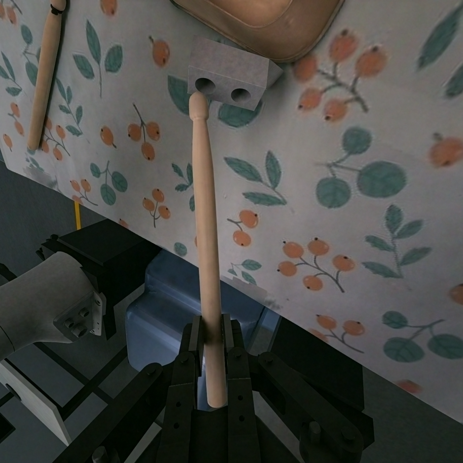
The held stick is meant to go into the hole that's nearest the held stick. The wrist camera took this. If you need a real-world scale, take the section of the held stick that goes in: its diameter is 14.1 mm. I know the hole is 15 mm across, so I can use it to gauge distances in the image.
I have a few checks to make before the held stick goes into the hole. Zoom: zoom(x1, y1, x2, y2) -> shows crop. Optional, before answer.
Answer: zoom(130, 50, 250, 170)
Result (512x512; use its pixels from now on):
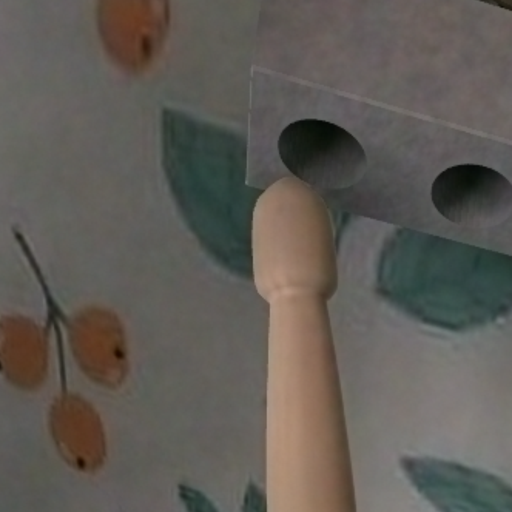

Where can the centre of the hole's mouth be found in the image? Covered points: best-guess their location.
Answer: (322, 155)

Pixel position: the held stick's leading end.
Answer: (289, 180)

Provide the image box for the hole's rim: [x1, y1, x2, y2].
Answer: [278, 119, 366, 188]

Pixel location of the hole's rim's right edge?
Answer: (366, 168)

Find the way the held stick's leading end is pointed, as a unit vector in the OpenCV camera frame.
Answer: [-0.05, -0.99, -0.11]

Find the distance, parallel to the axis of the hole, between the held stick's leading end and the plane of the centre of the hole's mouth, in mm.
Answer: 5.6 mm

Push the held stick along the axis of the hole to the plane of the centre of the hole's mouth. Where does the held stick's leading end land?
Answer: (293, 150)

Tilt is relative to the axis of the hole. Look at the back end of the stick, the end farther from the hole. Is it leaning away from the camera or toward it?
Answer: Away

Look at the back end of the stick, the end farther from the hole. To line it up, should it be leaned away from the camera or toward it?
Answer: Toward it

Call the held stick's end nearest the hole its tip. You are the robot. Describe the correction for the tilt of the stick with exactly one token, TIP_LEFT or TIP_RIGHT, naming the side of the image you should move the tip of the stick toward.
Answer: TIP_RIGHT

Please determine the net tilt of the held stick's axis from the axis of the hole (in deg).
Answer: 16
